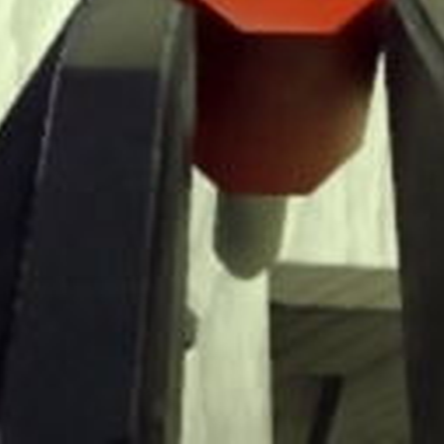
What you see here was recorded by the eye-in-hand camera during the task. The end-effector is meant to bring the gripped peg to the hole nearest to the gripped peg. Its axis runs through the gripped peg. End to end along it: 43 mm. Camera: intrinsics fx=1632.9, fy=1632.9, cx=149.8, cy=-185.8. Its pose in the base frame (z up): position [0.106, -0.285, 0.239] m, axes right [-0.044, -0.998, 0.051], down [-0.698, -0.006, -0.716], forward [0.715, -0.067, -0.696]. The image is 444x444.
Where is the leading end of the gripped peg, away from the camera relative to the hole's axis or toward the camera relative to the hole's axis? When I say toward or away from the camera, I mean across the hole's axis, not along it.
Toward
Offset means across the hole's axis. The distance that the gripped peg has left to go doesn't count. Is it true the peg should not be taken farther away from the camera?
No
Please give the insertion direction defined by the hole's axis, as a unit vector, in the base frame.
[0.00, 0.00, -1.00]
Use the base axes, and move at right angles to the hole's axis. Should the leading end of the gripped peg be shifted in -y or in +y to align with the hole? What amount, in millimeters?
4.7 mm +y
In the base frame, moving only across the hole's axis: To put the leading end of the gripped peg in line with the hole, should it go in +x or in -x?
+x
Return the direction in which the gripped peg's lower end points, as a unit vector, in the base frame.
[0.01, -0.03, -1.00]
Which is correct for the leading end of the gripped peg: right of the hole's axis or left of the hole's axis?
Right
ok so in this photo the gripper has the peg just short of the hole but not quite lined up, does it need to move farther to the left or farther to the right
farther to the left
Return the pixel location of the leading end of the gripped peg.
(243,266)
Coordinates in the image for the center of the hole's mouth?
(164,322)
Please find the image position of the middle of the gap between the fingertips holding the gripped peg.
(269,28)
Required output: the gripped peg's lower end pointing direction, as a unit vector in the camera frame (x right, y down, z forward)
[-0.02, 0.71, 0.70]
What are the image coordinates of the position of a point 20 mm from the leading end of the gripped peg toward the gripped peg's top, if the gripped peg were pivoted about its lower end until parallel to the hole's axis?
(266,134)
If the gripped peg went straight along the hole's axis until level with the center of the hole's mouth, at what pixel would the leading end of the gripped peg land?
(216,422)
